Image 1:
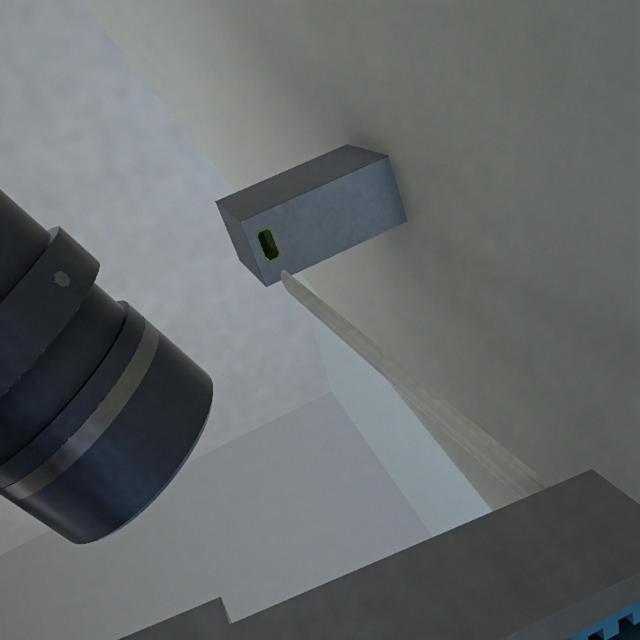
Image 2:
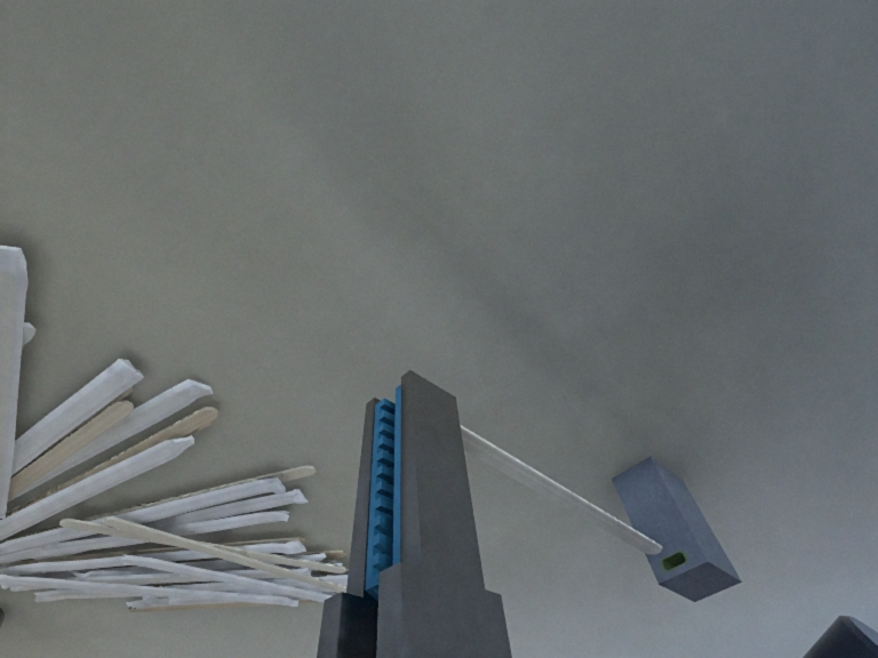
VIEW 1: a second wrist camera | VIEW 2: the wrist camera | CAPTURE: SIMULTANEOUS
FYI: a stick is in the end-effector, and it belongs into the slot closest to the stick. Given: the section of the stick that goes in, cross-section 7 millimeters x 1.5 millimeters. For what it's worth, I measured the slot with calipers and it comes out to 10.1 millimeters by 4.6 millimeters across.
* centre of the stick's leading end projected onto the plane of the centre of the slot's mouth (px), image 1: [261, 258]
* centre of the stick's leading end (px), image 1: [283, 278]
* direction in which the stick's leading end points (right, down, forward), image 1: [-0.36, -0.32, 0.88]
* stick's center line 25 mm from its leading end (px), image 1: [313, 304]
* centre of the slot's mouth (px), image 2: [673, 561]
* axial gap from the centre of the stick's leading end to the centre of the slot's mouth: 24.5 mm

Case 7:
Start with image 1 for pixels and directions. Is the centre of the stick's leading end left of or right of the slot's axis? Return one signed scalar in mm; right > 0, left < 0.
-2.6

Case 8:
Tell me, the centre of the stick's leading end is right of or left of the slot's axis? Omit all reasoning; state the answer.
left

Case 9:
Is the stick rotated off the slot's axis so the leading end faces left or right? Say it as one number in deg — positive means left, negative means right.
1
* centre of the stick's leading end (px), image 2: [657, 551]

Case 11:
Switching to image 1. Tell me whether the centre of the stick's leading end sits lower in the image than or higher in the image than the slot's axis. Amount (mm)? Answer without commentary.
4.2 mm lower

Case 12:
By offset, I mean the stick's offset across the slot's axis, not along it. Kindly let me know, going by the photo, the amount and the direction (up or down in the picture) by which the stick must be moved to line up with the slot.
Up, 4.2 mm
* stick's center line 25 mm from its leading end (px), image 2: [625, 533]
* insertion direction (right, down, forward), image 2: [0.71, 0.50, 0.49]

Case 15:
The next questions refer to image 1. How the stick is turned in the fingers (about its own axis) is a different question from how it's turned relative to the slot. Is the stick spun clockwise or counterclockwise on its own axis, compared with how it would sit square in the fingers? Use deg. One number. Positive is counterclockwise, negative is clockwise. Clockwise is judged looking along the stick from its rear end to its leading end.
1
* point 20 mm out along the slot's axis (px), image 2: [651, 548]
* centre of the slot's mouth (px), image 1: [268, 244]
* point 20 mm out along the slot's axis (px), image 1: [287, 260]
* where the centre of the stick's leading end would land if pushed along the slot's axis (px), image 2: [684, 567]
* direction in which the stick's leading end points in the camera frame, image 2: [0.71, 0.51, 0.48]

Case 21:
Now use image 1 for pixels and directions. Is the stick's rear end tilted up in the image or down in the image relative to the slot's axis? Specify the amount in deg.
0°

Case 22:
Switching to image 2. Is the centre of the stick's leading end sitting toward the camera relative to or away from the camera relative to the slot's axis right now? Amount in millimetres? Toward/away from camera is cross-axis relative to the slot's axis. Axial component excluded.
5.0 mm toward

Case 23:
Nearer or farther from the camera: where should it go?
farther
